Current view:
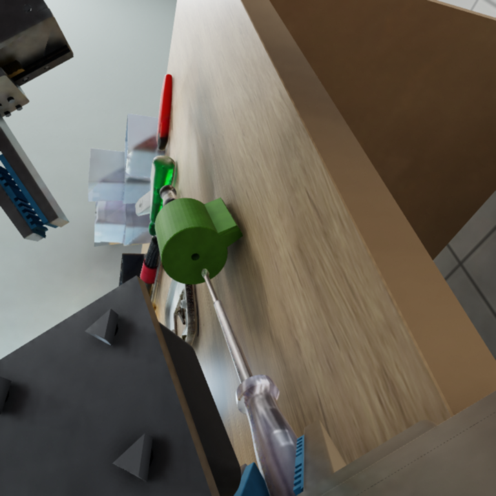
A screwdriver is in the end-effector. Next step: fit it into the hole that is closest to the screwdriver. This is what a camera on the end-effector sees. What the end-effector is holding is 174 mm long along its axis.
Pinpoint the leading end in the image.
(204, 270)

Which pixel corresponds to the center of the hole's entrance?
(195, 257)

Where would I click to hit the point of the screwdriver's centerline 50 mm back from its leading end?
(225, 324)

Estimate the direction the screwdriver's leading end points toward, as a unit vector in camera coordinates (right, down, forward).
[-0.29, -0.48, 0.83]

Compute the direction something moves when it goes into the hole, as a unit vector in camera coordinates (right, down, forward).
[-0.28, -0.48, 0.83]

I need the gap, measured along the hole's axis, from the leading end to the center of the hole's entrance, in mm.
11.9 mm

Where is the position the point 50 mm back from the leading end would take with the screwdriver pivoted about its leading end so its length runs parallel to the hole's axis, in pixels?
(223, 324)

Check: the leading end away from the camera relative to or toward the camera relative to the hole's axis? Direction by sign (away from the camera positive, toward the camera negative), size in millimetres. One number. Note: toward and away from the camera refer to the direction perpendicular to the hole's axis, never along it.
3.8

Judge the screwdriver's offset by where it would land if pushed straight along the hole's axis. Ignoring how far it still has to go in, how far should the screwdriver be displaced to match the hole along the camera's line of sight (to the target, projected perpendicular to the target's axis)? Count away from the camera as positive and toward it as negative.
-3.8 mm

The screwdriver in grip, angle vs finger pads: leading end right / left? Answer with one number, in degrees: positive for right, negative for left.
-0.5

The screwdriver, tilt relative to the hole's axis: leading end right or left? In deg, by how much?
left, 0.8°
